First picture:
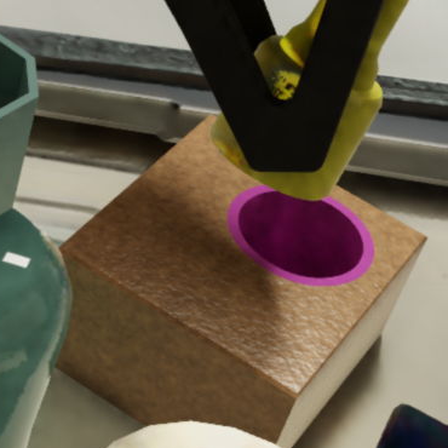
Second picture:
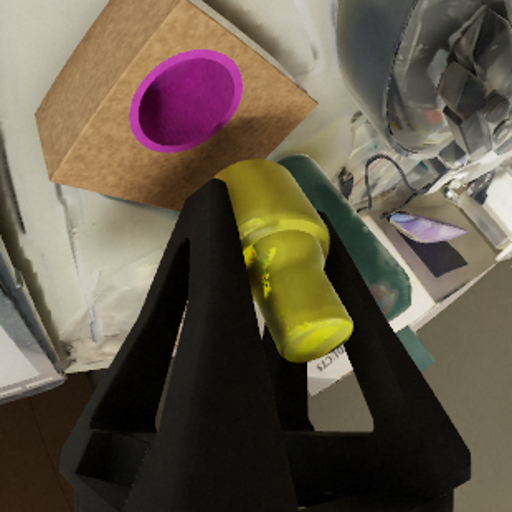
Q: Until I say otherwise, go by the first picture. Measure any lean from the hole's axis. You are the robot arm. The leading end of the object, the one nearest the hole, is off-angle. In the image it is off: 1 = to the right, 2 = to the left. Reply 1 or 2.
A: 2

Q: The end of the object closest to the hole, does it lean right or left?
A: It leans left.

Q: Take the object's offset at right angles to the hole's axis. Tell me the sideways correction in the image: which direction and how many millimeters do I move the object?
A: Right, 12.2 mm

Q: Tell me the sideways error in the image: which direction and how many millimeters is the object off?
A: Left, 12.2 mm

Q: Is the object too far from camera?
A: No

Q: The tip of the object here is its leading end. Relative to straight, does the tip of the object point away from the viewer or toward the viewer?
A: toward
